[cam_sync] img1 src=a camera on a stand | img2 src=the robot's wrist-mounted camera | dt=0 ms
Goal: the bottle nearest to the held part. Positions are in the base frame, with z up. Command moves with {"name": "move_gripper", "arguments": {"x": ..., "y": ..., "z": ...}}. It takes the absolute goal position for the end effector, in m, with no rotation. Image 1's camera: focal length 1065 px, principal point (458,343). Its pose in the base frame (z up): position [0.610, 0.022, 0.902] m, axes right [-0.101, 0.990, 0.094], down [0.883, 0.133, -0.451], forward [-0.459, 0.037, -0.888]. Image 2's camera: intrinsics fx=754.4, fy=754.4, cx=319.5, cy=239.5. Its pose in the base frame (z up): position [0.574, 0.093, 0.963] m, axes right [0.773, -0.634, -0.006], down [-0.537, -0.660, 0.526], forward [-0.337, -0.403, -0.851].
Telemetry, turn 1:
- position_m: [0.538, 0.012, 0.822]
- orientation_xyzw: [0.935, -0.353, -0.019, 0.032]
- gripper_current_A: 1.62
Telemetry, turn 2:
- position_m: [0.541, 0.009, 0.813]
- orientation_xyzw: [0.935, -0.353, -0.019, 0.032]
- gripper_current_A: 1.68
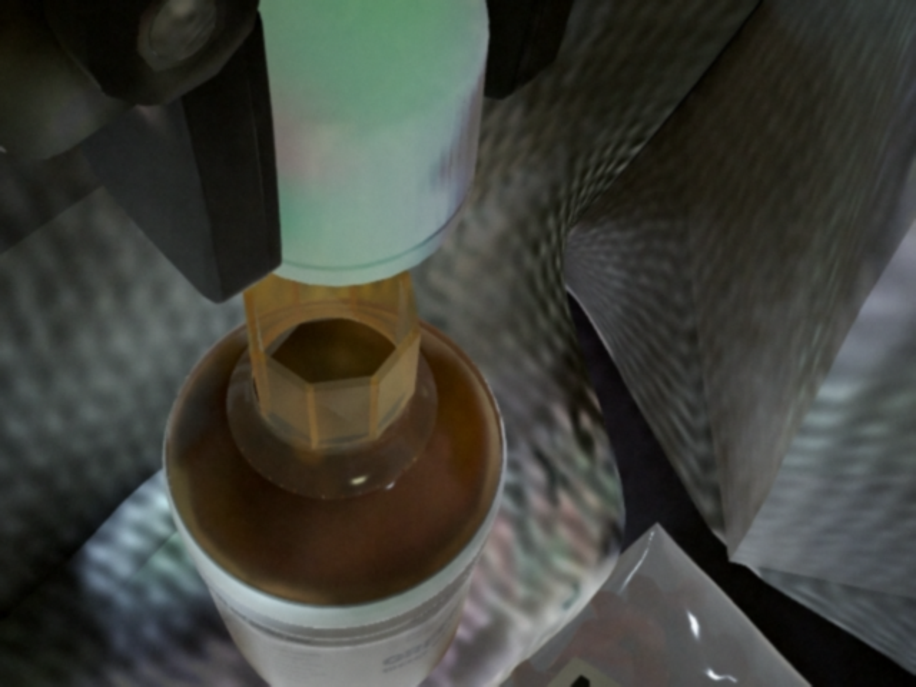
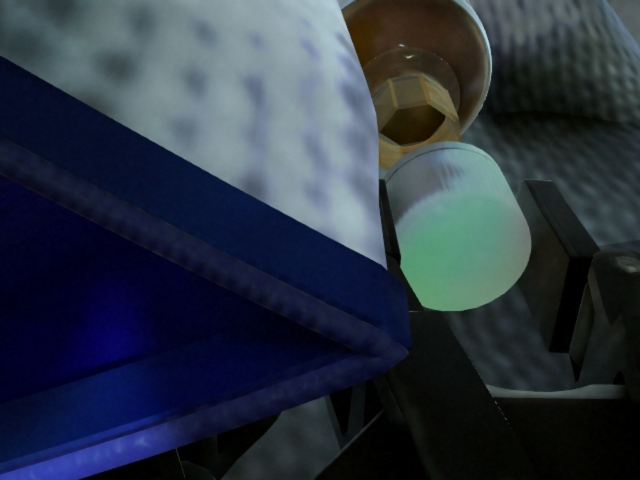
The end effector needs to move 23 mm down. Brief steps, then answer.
Now at [0.541, 0.009, 0.813]
Move by [0.000, 0.000, -0.023]
x: 0.541 + 0.000 = 0.541
y: 0.009 + 0.000 = 0.009
z: 0.813 - 0.023 = 0.790
Answer: {"name": "move_gripper", "arguments": {"x": 0.541, "y": 0.009, "z": 0.790}}
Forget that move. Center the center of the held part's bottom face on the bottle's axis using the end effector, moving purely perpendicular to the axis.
{"name": "move_gripper", "arguments": {"x": 0.538, "y": 0.008, "z": 0.813}}
